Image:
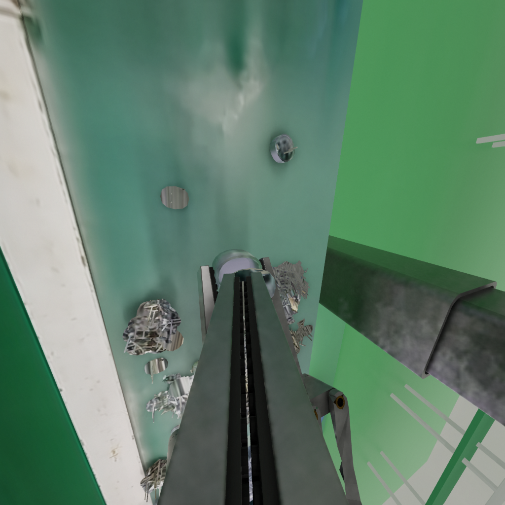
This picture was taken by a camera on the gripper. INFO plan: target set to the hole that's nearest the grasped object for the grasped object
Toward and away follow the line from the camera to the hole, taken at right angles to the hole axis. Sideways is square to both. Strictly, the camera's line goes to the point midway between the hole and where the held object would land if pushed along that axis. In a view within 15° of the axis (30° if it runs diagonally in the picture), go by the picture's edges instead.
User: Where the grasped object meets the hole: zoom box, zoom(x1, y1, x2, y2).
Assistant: zoom(190, 220, 290, 320)
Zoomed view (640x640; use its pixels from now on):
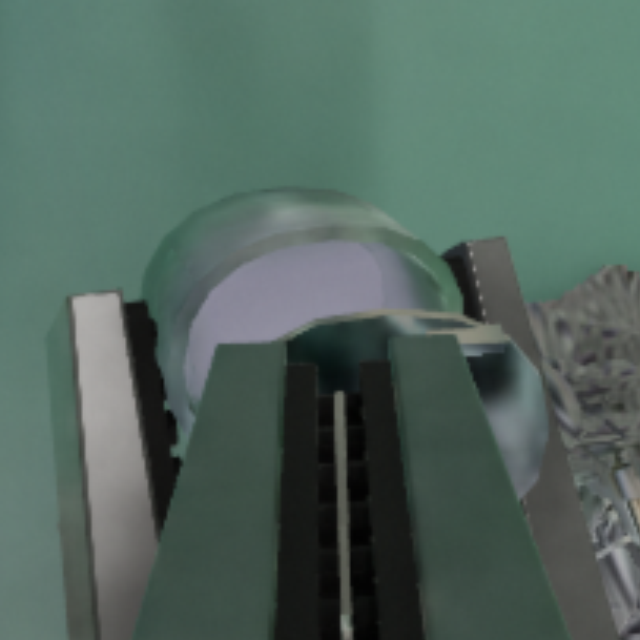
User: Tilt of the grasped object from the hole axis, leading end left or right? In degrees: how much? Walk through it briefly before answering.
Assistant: Leading end at (388, 428)
10 mm back along its center line: (397, 504)
If it were straight, that would be at (446, 494)
The difference has a component of 43.9 px left
At about 14.85 px/mm, that's 43.9 / 14.85 = 3.0 mm
Its rear end leans asin(3.0 / 10) = 17° that way, so its leading end points right
So: Right, 17 deg
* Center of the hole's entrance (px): (322, 353)
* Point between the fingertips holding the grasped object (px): (342, 505)
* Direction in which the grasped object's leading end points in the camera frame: [-0.07, -0.35, 0.94]
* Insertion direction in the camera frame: [-0.40, -0.29, 0.87]
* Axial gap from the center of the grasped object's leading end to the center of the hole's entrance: 14.6 mm
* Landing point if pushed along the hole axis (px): (321, 352)
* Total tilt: 20 deg
